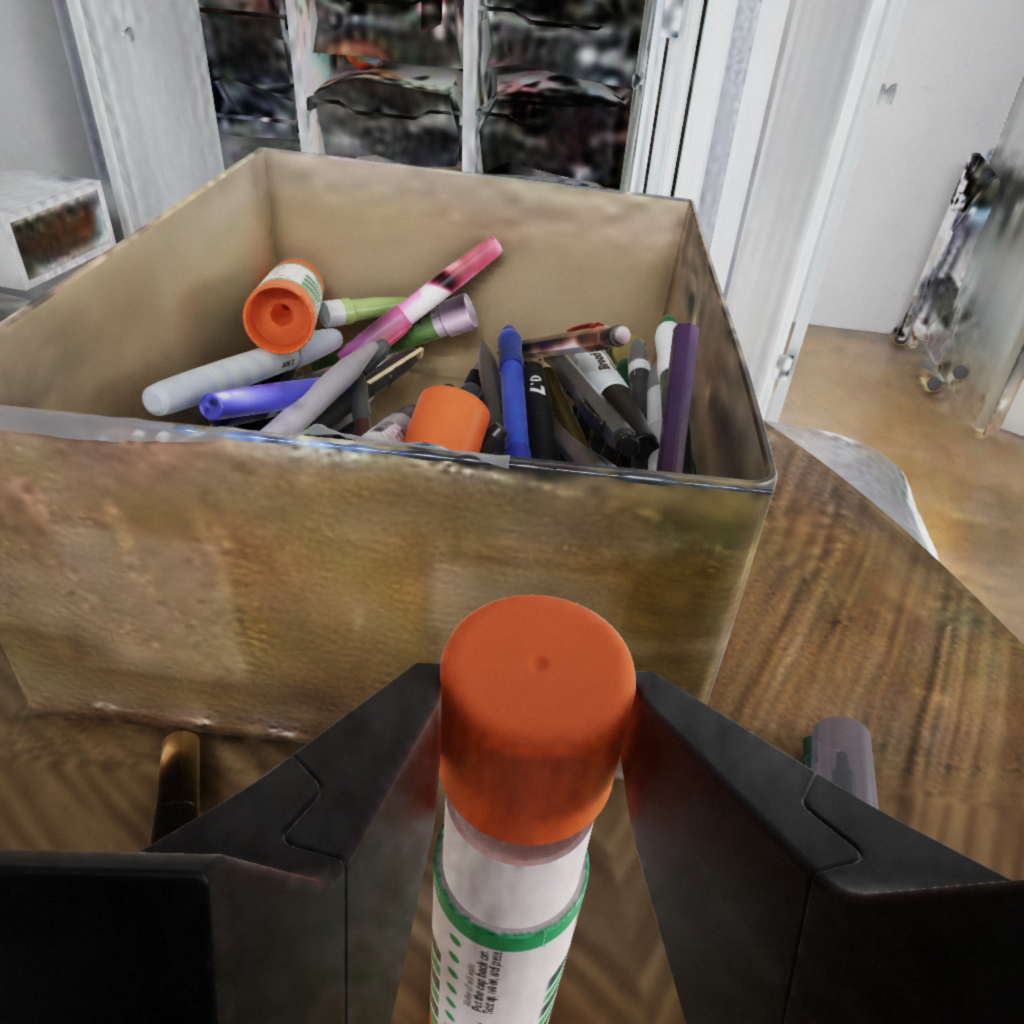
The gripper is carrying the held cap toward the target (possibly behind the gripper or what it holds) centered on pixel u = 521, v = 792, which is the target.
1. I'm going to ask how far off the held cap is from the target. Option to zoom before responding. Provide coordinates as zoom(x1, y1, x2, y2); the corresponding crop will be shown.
zoom(350, 600, 690, 940)
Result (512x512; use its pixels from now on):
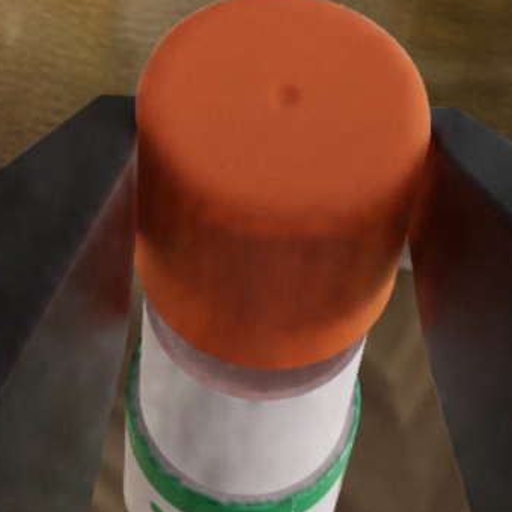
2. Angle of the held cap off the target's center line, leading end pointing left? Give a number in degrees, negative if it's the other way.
-1
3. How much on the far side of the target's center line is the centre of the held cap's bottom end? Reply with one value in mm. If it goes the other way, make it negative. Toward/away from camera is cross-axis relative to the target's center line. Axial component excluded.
1.6
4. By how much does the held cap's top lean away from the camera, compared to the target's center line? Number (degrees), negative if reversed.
-2
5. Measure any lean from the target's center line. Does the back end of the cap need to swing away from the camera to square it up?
Yes
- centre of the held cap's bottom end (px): (265, 242)
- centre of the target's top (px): (258, 289)
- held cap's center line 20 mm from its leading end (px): (282, 115)
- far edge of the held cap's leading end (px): (281, 136)
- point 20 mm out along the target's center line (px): (277, 164)
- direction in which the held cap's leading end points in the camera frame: [-0.06, 0.76, 0.64]
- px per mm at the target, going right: 10.0
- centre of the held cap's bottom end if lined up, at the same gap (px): (263, 257)
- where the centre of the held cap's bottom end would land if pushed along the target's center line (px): (261, 274)
